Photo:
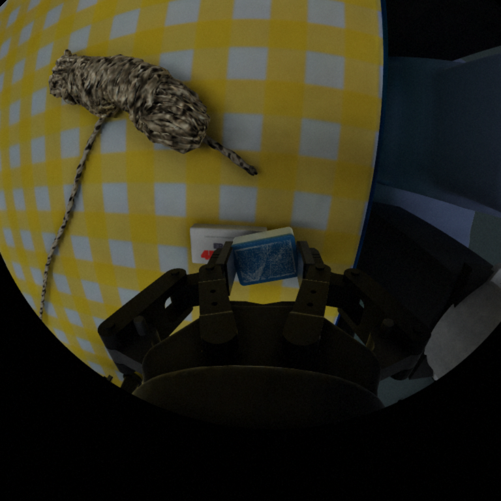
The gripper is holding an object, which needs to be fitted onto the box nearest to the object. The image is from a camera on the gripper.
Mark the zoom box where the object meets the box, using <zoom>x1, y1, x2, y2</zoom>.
<zoom>140, 110, 370, 340</zoom>
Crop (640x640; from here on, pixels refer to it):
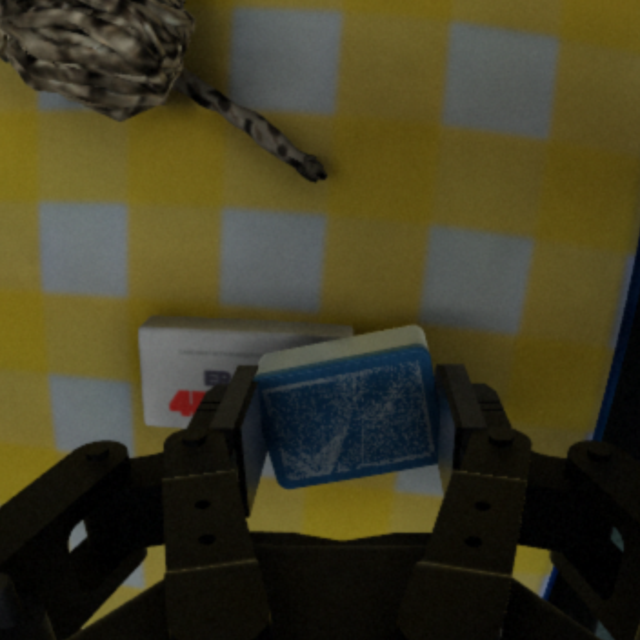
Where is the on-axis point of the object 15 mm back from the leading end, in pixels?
[350, 416]
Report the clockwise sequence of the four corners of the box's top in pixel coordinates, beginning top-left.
[135, 326], [353, 337], [347, 441], [143, 427]
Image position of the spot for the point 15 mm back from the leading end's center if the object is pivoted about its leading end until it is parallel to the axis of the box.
[350, 415]
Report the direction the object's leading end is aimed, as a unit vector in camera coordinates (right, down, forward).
[0.07, -0.41, 0.91]
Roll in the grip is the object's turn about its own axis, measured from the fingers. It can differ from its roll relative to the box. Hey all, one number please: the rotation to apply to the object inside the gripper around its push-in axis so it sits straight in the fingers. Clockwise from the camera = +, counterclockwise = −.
11.3°
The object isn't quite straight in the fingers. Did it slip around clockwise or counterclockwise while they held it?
It slipped around counterclockwise, 11.3 degrees.
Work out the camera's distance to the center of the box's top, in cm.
18.5 cm
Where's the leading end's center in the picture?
[351, 390]
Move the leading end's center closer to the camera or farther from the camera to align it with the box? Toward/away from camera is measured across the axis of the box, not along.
farther
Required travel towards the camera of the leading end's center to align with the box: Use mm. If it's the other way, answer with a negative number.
-8
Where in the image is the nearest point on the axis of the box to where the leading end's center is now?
[238, 394]
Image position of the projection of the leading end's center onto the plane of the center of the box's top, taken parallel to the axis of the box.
[351, 381]
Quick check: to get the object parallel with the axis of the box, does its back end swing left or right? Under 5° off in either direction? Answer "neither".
neither
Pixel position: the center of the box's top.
[242, 385]
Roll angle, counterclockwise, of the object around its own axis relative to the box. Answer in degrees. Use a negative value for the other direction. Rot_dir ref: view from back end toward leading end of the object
15.3
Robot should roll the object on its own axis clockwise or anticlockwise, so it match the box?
clockwise
